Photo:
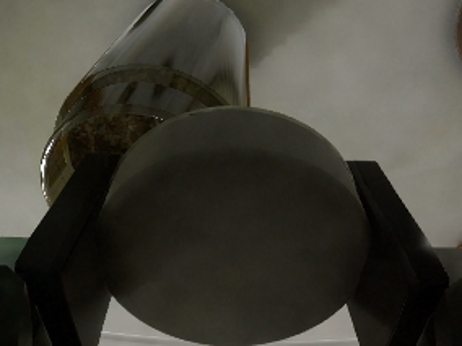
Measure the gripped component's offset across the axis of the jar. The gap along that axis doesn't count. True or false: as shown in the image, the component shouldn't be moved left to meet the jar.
False
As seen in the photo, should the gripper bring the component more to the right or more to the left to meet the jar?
It should bring it more to the left.
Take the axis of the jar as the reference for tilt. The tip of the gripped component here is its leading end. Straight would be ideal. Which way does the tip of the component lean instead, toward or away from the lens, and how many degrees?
Away from the lens, 2°
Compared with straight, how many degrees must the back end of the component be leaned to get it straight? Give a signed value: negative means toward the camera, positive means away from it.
+2°
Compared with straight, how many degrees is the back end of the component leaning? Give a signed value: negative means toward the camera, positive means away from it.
-2°
